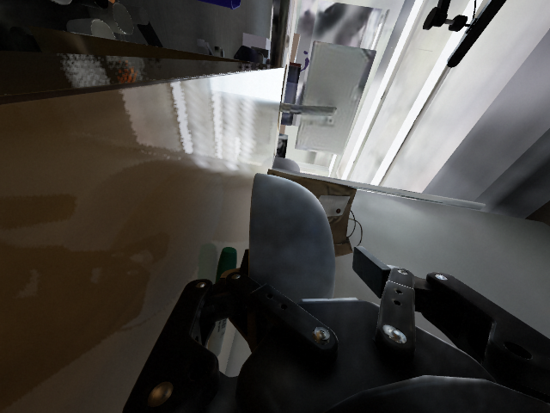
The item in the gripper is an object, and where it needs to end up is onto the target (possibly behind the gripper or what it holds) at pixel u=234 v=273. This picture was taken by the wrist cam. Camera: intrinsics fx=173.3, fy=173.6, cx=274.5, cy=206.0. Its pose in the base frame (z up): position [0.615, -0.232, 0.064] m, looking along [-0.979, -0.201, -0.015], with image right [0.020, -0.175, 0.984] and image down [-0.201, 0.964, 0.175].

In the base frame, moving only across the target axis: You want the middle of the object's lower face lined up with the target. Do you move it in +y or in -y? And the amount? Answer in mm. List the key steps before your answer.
Move down in the image ≈ 24.3 mm, along [0.14, 0.99, 0.00]
Move away from the camera ≈ 5.9 mm, along [-0.99, 0.14, 0.00]
y: 24.3 × 0.99 + 5.9 × 0.14 = 24.9 mm
Answer: +y, 24.9 mm
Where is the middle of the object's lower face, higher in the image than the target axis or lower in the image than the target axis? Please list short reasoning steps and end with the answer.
Leading end at (257, 253), target at (234, 273)
Gap along the axis ≈ 20.9 mm
Pushed straight on, it lands at (239, 250)
Its miss has a component of 23.5 px up in the image
Scale that way ≈ 0.97 px/mm
Offset = 23.5 / 0.97 = 24.2 mm
Answer: higher
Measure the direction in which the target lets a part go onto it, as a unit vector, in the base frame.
[0.00, 0.00, -1.00]
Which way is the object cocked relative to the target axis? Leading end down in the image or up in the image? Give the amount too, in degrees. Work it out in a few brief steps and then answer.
Leading end at (257, 253)
50 mm back along its center line: (302, 253)
If it were straight, that would be at (302, 261)
The difference has a component of 8.7 px up in the image
At about 0.93 px/mm, that's 8.7 / 0.93 = 9.4 mm
Its tail end leans asin(9.4 / 50) = 11° that way, so its leading end points down in the image
Answer: down, 11°
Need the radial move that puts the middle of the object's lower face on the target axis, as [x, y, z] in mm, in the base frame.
[-2.6, 24.9, 0.0]
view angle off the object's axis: 86°
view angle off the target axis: 81°
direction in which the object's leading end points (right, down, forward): [-1.00, 0.01, -0.03]
